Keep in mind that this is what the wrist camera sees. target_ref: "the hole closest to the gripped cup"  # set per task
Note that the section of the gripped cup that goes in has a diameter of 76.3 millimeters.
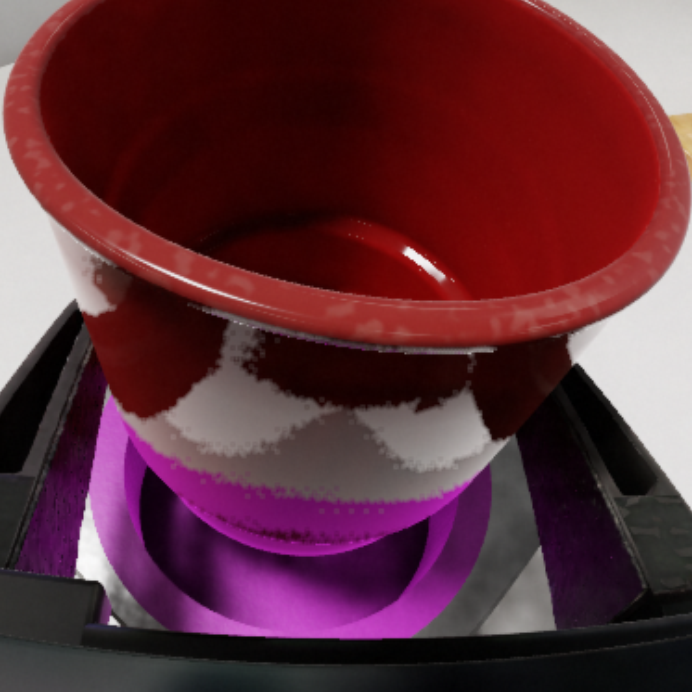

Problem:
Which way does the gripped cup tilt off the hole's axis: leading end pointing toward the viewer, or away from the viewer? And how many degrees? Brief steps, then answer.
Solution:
If it were straight, the gripped cup would be seen about 30° from end-on
It's seen about 28° from end-on
Its tail end leans 30 - 28 = 2° toward the viewer, so its leading end points away from the viewer
Final answer: 2° away

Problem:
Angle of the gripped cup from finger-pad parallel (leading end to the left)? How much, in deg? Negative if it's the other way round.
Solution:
1

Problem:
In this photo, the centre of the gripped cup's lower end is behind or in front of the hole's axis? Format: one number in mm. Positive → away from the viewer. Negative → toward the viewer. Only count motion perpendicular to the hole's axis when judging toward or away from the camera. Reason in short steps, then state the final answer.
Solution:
Leading end at [302, 408], hole at [294, 460]
Gap along the axis ≈ 5.7 mm
Pushed straight in, it lands at [300, 420]
Its miss has a component of 40.6 px away from the viewer
Scale that way ≈ 3.88 px/mm
Offset = 40.6 / 3.88 = 10.5 mm
Final answer: 10.5
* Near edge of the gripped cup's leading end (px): [273, 554]
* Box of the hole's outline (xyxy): [124, 324, 458, 631]
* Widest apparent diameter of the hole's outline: 336 px
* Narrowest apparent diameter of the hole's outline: 305 px
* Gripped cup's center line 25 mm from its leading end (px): [314, 347]
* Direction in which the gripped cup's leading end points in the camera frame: [0.01, 0.51, 0.86]
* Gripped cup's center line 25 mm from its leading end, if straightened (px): [314, 342]
